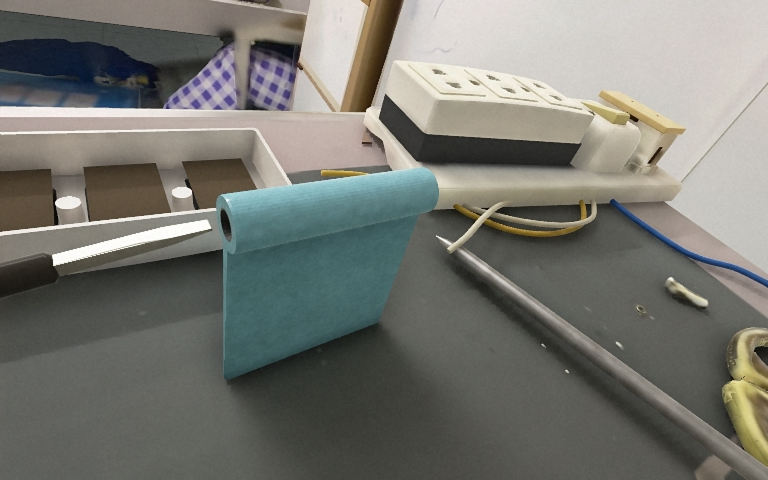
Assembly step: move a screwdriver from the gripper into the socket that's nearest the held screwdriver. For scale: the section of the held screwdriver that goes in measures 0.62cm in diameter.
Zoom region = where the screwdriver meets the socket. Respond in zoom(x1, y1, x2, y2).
zoom(60, 120, 310, 370)
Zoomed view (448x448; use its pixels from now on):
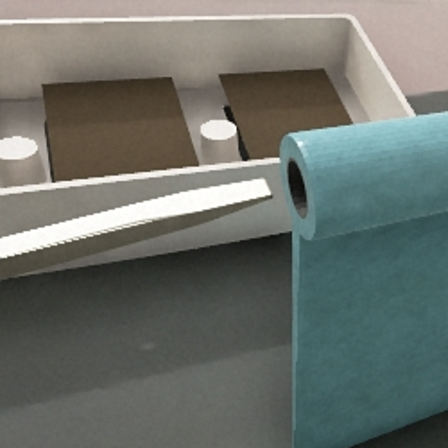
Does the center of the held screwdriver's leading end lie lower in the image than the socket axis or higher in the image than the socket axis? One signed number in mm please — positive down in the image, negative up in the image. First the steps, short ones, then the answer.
Leading end at (269, 187), socket at (297, 188)
Gap along the axis ≈ 3.2 mm
Pushed straight in, it lands at (296, 183)
Its miss has a component of 5.1 px up in the image
Scale that way ≈ 8.12 px/mm
Offset = 5.1 / 8.12 = 0.6 mm
Final answer: -0.6
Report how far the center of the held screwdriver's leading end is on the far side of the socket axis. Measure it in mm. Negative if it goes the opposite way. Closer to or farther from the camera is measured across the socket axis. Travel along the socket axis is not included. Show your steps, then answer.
Leading end at (269, 187), socket at (297, 188)
Gap along the axis ≈ 3.2 mm
Pushed straight in, it lands at (296, 183)
Its miss has a component of 0.4 px toward the camera
Scale that way ≈ 2.16 px/mm
Offset = 0.4 / 2.16 = 0.2 mm
Final answer: -0.2
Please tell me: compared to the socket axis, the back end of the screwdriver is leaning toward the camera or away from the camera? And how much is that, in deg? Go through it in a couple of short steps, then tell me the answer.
If it were straight, the screwdriver would be seen about 77° from end-on
It's seen about 83° from end-on
Its back end leans 83 - 77 = 6° away from the camera, so its leading end points toward the camera
Final answer: away, 6°
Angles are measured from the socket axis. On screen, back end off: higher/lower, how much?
Lower, 5°
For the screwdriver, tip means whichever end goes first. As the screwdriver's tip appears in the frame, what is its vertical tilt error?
Tip tilted up
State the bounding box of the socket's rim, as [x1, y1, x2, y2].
[287, 160, 306, 215]
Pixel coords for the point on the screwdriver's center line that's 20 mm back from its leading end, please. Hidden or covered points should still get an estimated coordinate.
(81, 237)
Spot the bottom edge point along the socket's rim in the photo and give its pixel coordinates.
(303, 215)
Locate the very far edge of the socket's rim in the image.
(289, 189)
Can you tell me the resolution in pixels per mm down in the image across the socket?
8.1
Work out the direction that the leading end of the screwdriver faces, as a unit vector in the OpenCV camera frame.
[0.84, -0.29, 0.46]
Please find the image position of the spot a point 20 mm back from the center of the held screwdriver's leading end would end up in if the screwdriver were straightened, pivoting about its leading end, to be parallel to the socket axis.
(75, 221)
